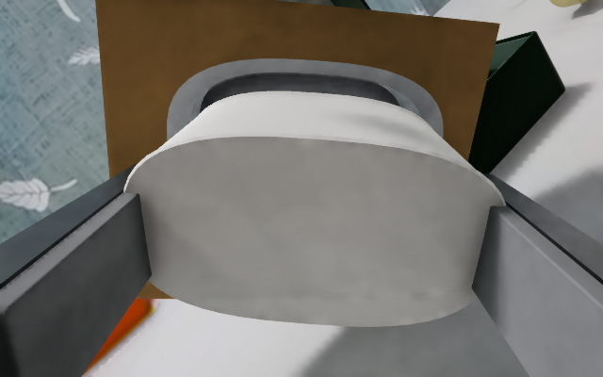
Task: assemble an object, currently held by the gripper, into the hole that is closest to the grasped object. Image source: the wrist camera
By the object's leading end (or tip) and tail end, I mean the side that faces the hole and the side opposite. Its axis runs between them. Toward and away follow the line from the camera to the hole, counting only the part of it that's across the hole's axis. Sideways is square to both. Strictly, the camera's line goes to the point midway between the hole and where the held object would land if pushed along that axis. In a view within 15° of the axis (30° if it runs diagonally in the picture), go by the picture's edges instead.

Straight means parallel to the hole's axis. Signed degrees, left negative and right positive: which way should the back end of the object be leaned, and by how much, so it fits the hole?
+7.1°

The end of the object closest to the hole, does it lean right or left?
It leans right.

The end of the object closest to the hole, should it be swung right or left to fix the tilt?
It should be swung left.
